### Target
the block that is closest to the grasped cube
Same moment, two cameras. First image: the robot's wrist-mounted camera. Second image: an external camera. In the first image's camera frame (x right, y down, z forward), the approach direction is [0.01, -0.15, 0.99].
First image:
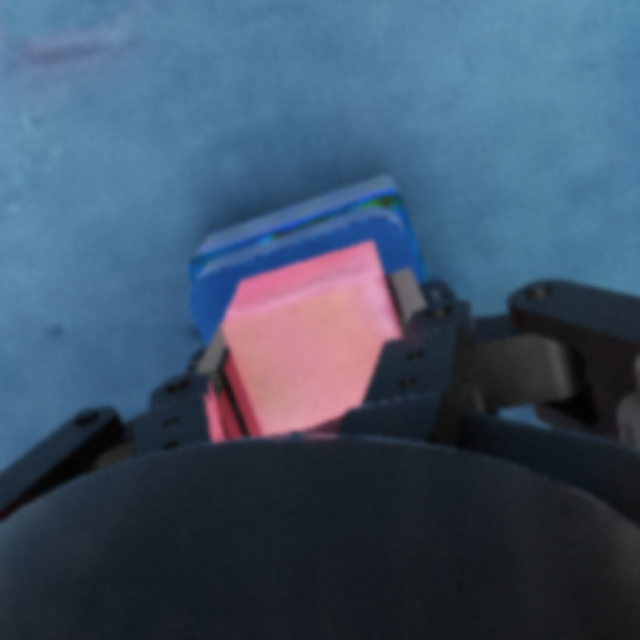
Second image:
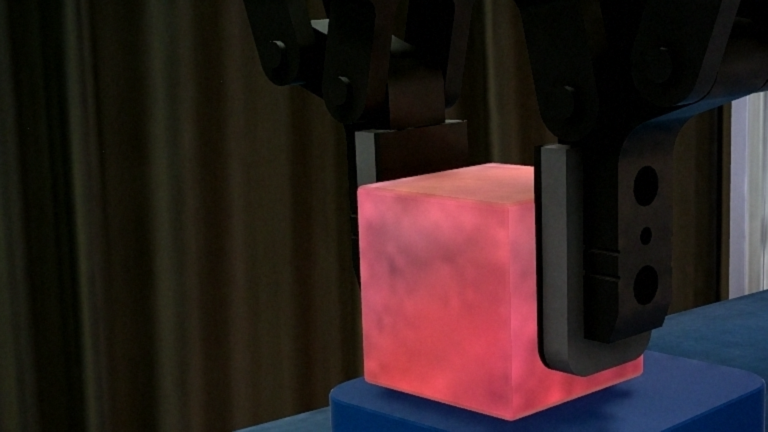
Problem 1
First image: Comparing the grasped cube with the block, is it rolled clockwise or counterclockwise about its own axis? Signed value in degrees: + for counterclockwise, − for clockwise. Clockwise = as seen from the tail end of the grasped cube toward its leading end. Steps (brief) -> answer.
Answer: Across its leading end, its midline runs from [261, 342] to [392, 303]
Matched to the block, that would run from [262, 344] to [392, 301]
So it's rolled about 2° clockwise
Final answer: -2
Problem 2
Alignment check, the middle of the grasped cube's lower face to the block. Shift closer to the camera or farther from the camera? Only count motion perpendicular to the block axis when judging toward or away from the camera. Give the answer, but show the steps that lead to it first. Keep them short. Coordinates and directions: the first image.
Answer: The first image: leading end at [326, 323], block at [326, 352]
The second image: leading end at [503, 379], block at [546, 385]
Let g be the gap along the axis, d the offset away from the first image's camera, and s the offset to the right in the first image
s ≈ -0.2 mm
In the first image it looks -7.4 mm out along the axis: 0.35 g + 0.94 d = -7.4
In the second image it looks 1.1 mm out along the axis: 0.96 g + 0.14 d + 0.26 s = 1.1
Solving: g = 2.5 mm, d = -8.8 mm
Final answer: farther
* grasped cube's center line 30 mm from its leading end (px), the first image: [325, 367]
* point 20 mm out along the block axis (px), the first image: [324, 381]
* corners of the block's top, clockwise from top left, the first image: [177, 282], [399, 207], [468, 413], [260, 477]
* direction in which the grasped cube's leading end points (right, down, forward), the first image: [0.00, -0.15, 0.99]
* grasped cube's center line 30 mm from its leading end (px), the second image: [499, 212]
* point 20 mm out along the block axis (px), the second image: [545, 276]
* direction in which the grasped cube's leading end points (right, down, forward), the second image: [0.04, 0.98, 0.17]
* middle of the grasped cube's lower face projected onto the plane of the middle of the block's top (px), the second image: [503, 392]
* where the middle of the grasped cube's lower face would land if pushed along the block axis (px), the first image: [326, 320]
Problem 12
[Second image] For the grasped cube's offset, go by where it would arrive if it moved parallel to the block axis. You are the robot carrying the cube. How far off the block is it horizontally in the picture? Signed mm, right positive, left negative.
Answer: -7.7 mm
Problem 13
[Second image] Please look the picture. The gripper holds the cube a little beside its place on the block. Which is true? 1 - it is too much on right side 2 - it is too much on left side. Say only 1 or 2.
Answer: 2
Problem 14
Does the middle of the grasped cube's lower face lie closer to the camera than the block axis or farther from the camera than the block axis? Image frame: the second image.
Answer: closer
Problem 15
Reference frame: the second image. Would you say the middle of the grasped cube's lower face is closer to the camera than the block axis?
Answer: yes
